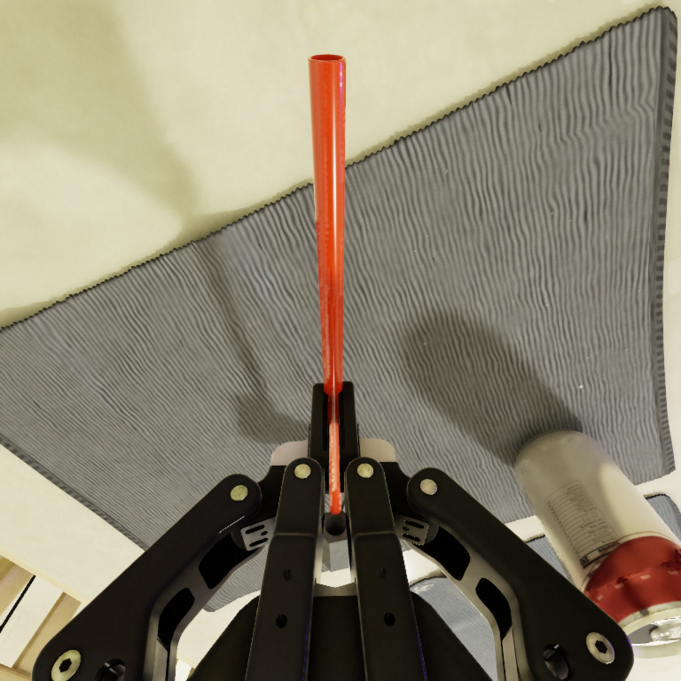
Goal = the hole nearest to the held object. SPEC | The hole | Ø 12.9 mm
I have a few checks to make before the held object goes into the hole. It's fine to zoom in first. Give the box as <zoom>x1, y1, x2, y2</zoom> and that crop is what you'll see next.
<zoom>290, 440, 390, 540</zoom>
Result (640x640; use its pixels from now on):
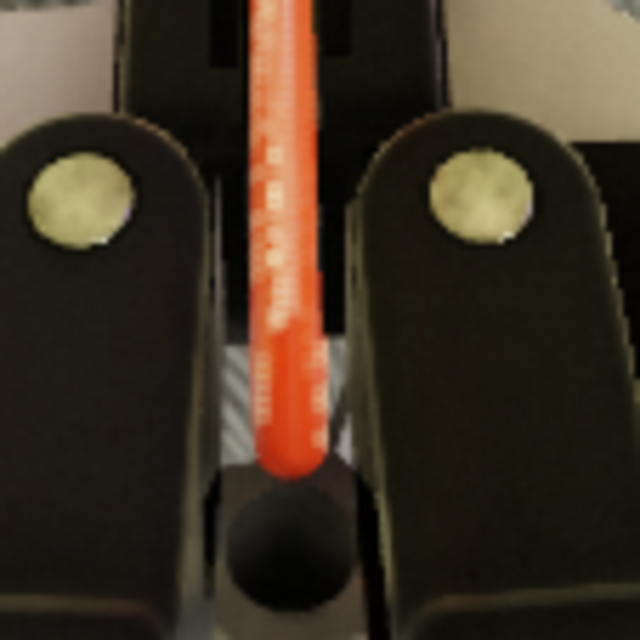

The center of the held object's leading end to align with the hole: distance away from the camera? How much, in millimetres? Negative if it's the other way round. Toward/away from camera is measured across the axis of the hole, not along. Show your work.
Leading end at (290, 440), hole at (292, 548)
Gap along the axis ≈ 3.4 mm
Pushed straight in, it lands at (291, 461)
Its miss has a component of 87.2 px away from the camera
Scale that way ≈ 9.48 px/mm
Offset = 87.2 / 9.48 = 9.2 mm
So: -9.2

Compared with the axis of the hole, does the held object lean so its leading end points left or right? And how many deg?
0°

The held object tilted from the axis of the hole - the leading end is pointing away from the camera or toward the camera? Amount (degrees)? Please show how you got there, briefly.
Leading end at (290, 440)
50 mm back along its center line: (286, 214)
If it were straight, that would be at (278, 83)
The difference has a component of 117.5 px toward the camera
At about 9.32 px/mm, that's 117.5 / 9.32 = 12.6 mm
Its back end leans asin(12.6 / 50) = 15° that way, so its leading end points away from the camera
So: 15° away
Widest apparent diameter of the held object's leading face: 77 px
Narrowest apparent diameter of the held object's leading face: 75 px
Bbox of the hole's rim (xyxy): [225, 486, 359, 613]
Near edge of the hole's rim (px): (294, 613)
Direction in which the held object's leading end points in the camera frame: [0.00, 0.70, 0.72]
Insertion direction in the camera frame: [0.01, 0.86, 0.52]
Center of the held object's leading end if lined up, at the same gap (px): (291, 527)
